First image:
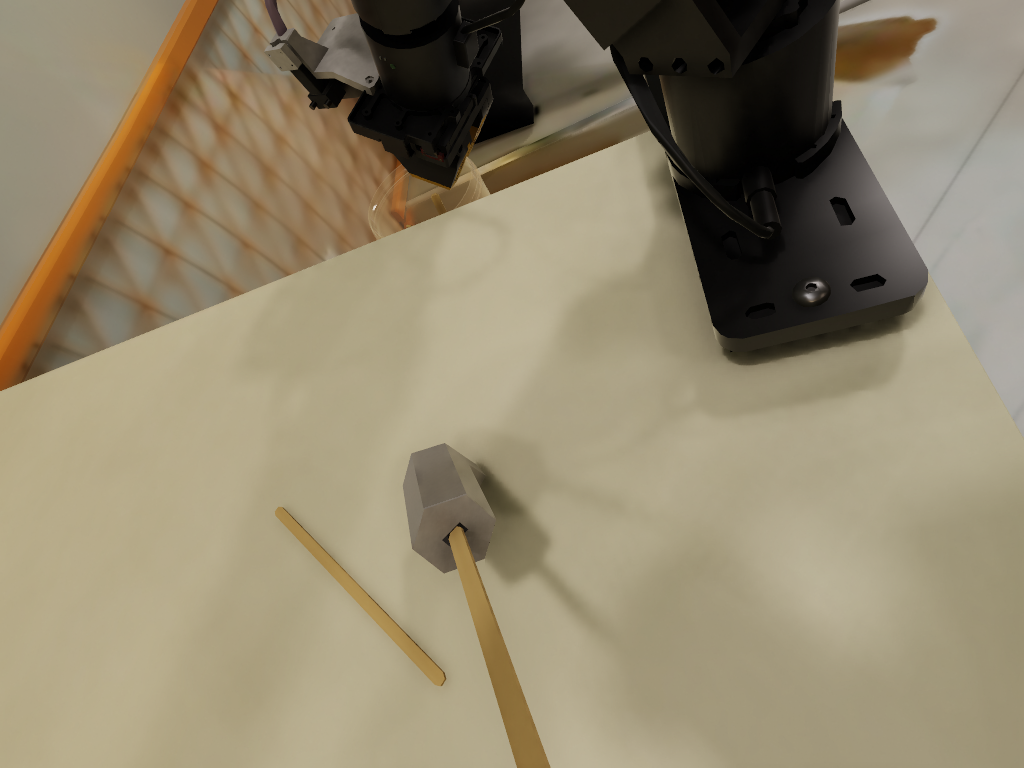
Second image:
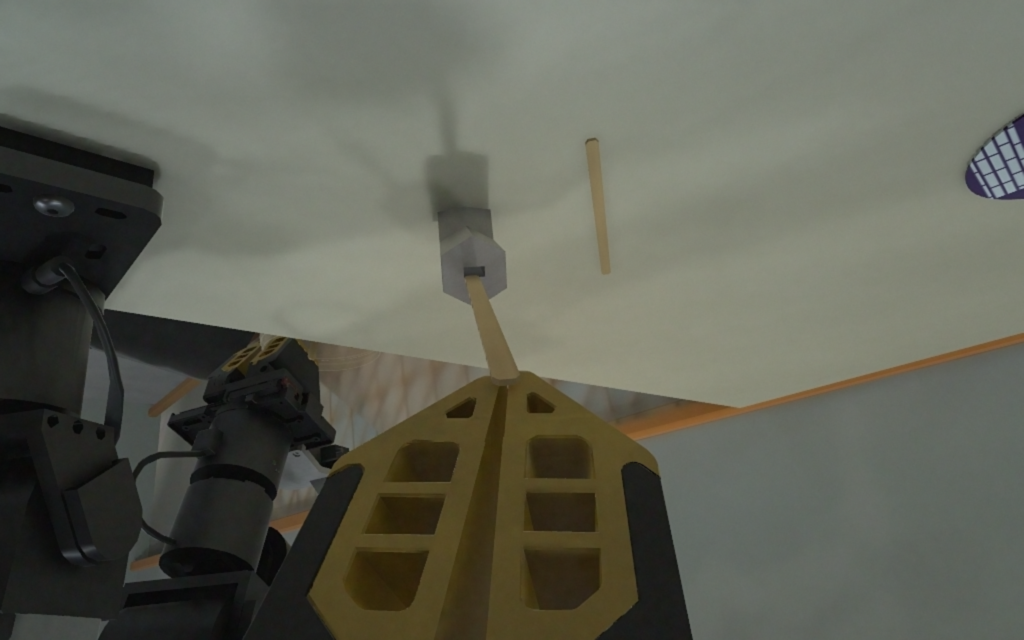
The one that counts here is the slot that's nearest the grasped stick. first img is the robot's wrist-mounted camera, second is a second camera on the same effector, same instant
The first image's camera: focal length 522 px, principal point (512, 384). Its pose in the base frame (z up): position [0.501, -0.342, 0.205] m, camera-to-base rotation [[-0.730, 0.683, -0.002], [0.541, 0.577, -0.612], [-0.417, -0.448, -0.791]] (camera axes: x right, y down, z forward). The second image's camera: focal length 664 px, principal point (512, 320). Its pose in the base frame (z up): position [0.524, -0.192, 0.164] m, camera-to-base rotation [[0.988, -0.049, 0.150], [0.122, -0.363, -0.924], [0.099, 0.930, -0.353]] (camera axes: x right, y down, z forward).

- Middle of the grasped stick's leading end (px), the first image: (454, 530)
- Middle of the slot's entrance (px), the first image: (455, 534)
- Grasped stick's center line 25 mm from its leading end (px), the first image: (468, 571)
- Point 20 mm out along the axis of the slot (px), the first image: (465, 567)
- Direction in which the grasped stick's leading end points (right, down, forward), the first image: [-0.26, -0.20, 0.94]
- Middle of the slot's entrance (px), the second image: (474, 271)
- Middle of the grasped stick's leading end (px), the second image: (471, 277)
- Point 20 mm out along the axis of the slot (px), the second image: (477, 279)
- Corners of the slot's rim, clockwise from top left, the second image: (463, 267), (484, 266), (485, 276), (464, 277)
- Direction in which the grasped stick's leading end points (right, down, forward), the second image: [-0.11, -0.21, 0.97]
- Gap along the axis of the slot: 0.0014 m
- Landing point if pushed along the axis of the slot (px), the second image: (471, 276)
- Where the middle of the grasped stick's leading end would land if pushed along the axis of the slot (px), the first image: (454, 528)
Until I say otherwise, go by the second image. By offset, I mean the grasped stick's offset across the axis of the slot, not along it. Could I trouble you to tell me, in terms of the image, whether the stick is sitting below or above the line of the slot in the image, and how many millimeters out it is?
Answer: Below, 1.8 mm
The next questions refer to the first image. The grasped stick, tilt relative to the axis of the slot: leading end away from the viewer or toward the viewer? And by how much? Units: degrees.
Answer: 0°
